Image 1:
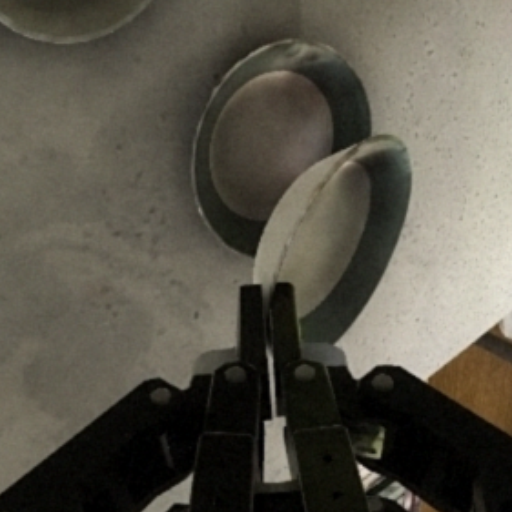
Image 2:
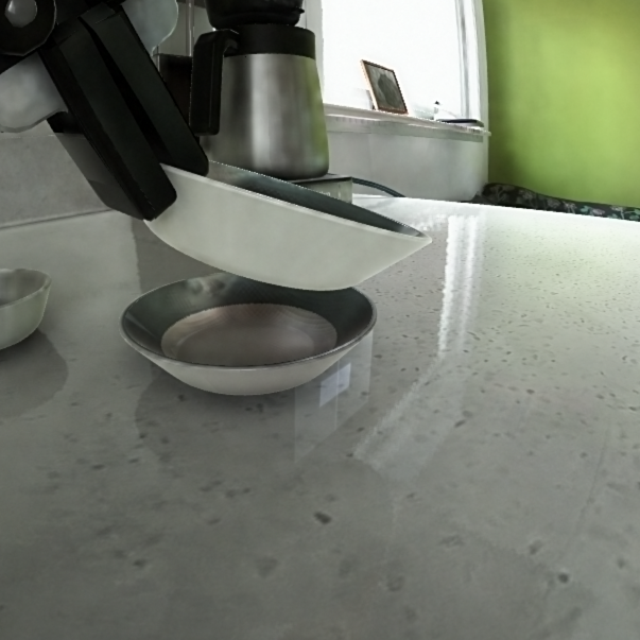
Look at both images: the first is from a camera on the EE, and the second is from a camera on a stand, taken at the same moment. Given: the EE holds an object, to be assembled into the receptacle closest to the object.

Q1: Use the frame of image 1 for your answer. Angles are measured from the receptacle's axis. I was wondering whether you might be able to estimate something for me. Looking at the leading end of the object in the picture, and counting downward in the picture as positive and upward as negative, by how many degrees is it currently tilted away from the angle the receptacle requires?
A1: -2°

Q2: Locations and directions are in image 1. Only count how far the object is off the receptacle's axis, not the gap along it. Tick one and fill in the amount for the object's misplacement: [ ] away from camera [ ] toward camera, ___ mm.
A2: Toward camera, 2.8 mm

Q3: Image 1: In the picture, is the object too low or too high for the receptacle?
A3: It's too low in the picture.

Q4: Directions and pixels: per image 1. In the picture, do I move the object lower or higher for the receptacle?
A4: Move it higher in the picture.

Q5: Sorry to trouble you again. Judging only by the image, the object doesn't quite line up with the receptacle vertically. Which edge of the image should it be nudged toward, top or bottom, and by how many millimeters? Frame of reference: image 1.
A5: Top, 27.2 mm

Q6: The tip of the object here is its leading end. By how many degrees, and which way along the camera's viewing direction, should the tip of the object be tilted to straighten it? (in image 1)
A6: 18° away from the camera

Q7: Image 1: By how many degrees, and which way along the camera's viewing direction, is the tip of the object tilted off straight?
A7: 18° toward the camera

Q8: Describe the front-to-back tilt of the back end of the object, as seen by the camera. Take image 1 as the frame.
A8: Leaning away from the camera
